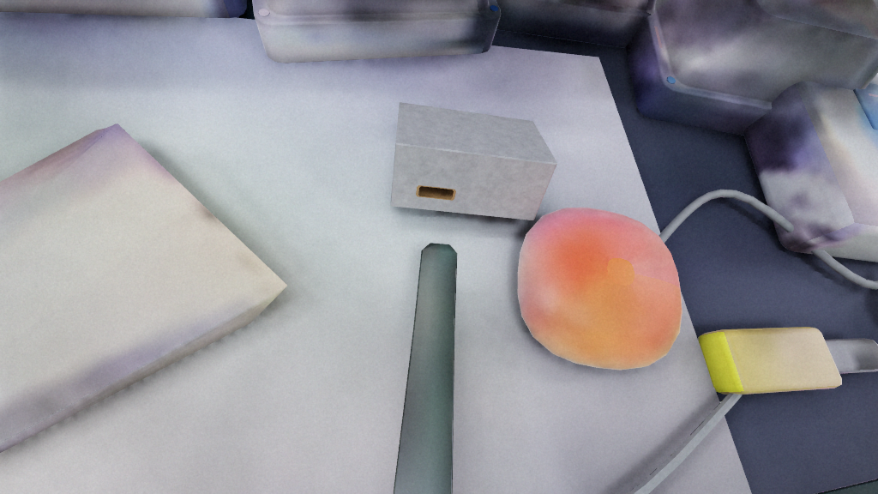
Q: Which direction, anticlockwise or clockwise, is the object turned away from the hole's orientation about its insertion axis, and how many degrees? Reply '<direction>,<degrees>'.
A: anticlockwise,5

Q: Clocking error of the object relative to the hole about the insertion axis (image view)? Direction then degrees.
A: CCW 5 deg

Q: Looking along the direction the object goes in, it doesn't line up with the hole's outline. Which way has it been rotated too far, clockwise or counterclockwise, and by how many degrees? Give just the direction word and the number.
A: counterclockwise 5

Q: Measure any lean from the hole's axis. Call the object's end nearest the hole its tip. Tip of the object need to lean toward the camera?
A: No

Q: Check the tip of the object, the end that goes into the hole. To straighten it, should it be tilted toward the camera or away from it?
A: Away from it

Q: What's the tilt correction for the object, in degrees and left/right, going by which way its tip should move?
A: 7° left
